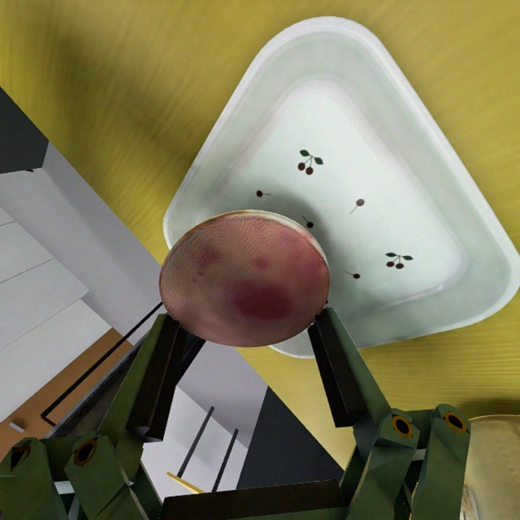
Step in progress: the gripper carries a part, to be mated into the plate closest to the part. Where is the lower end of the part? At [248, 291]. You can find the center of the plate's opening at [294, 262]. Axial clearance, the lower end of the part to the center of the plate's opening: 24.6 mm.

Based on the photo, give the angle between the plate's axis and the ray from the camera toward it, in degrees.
36

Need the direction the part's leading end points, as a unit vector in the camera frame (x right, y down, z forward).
[-0.07, -0.53, 0.85]

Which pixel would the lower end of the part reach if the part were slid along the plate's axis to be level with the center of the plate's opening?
[264, 265]

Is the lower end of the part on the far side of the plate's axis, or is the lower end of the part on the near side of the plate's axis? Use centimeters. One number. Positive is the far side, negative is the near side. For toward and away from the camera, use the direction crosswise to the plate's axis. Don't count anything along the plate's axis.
1.21

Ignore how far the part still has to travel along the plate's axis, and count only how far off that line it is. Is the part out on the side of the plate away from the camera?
Yes

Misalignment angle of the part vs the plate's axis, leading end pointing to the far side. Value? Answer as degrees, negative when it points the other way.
11

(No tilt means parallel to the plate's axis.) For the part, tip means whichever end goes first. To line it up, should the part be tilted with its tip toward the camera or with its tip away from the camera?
Tilt it 11° with its tip toward the camera.
